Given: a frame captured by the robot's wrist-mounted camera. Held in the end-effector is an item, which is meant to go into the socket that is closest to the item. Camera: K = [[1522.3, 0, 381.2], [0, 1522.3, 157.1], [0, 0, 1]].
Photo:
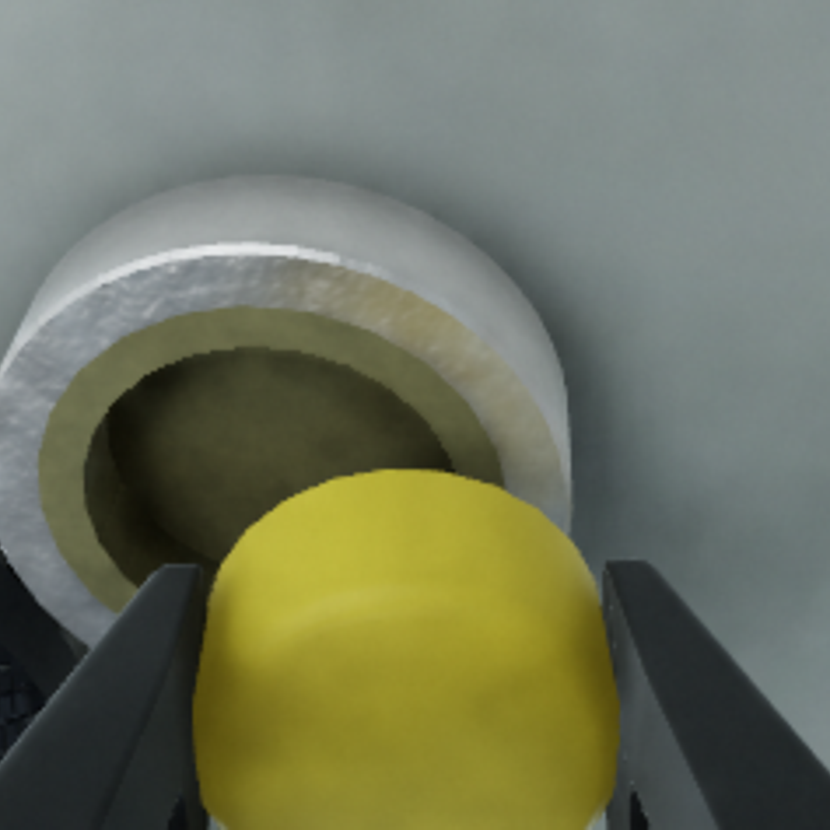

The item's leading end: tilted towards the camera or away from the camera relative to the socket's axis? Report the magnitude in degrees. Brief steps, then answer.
If it were straight, the item would be seen about 46° from end-on
It's seen about 41° from end-on
Its tail end leans 46 - 41 = 5° towards the camera, so its leading end points away from the camera
So: 5° away

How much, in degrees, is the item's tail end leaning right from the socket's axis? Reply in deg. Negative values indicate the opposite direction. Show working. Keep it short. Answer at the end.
Leading end at (404, 636)
10 mm back along its center line: (405, 738)
If it were straight, that would be at (394, 747)
The difference has a component of 9.1 px right
At about 15.0 px/mm, that's 9.1 / 15.0 = 0.6 mm
Its tail end leans asin(0.6 / 10) = 3° that way, so its leading end points left
So: 3

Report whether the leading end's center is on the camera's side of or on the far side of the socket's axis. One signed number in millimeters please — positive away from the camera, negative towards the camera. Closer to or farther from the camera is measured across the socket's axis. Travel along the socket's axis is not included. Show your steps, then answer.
Leading end at (404, 636), socket at (270, 504)
Gap along the axis ≈ 11.4 mm
Pushed straight in, it lands at (413, 528)
Its miss has a component of 3.8 px away from the camera
Scale that way ≈ 9.69 px/mm
Offset = 3.8 / 9.69 = 0.4 mm
So: 0.4
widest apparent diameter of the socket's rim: 382 px
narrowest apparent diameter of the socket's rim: 293 px
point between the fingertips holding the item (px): (404, 627)
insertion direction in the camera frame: [0.08, -0.47, 0.88]
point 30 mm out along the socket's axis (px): (203, 829)
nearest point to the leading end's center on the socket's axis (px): (248, 609)
